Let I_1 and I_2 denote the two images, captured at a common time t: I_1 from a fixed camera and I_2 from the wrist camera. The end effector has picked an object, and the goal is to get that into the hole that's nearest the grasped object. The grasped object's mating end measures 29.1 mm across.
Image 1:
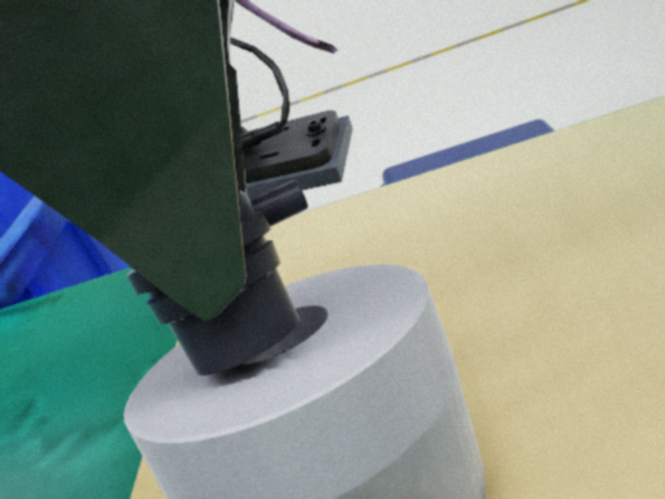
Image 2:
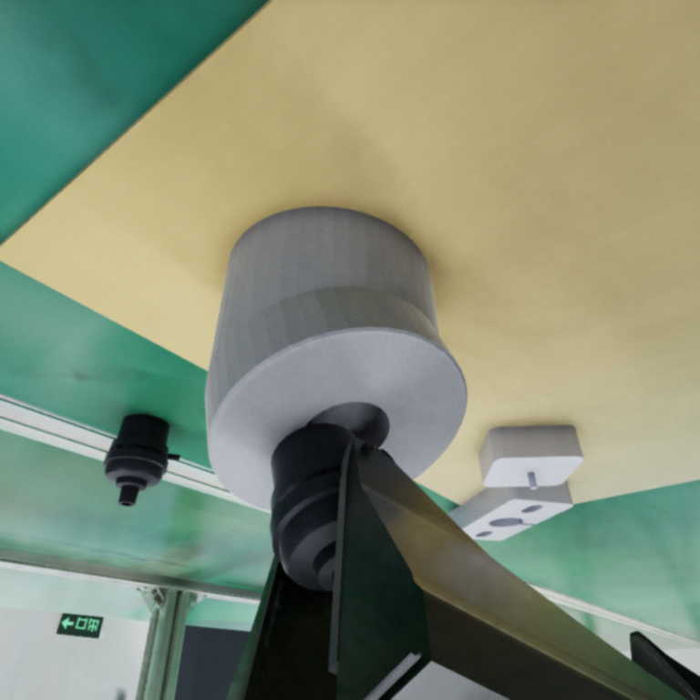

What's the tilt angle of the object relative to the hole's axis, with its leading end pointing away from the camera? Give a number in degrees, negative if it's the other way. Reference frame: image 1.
-6

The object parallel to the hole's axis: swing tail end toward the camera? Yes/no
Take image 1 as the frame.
yes

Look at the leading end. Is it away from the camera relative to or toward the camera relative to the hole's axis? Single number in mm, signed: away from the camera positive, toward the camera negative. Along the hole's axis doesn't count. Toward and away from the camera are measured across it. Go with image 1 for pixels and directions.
-8

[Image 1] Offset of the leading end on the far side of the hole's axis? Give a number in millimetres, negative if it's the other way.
-8

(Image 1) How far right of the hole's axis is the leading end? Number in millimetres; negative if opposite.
-8

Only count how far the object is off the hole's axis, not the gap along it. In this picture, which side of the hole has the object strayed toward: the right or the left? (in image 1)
It has strayed toward the left.

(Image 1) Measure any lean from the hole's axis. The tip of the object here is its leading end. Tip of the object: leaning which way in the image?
Right
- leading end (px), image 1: (248, 343)
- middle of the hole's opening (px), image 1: (276, 333)
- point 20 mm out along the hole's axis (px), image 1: (246, 267)
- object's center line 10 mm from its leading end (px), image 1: (230, 308)
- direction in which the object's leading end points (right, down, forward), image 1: [0.42, 0.89, 0.14]
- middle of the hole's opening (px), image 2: (345, 436)
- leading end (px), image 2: (315, 458)
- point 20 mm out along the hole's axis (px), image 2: (362, 486)
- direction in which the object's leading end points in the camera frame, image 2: [-0.27, -0.52, 0.81]
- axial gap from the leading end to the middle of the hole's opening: 4 mm
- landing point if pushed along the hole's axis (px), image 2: (313, 449)
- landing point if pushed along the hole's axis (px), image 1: (254, 355)

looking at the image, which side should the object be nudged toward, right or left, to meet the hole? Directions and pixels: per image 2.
right

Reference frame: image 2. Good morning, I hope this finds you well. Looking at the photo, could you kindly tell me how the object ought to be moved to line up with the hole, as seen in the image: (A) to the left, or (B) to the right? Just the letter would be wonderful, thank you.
B
